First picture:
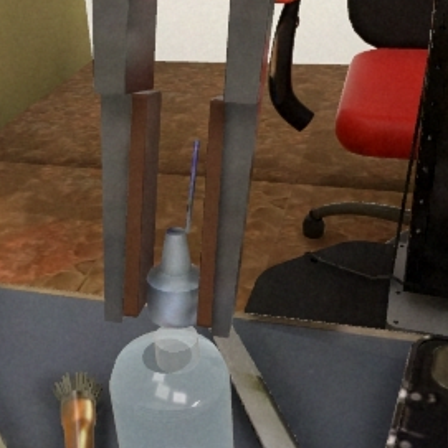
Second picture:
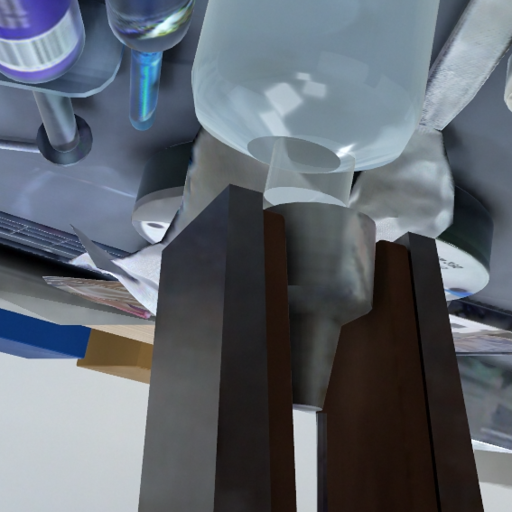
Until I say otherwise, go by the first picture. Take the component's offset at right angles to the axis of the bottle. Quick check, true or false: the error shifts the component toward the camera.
False
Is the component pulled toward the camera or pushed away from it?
pushed
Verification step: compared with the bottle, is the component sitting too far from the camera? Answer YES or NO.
YES
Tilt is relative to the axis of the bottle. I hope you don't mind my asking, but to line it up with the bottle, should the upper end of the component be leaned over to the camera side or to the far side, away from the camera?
Camera side
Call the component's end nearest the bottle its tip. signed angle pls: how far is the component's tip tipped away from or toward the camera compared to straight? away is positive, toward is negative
-5°
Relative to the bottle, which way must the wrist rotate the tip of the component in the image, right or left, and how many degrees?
Right, 4 degrees
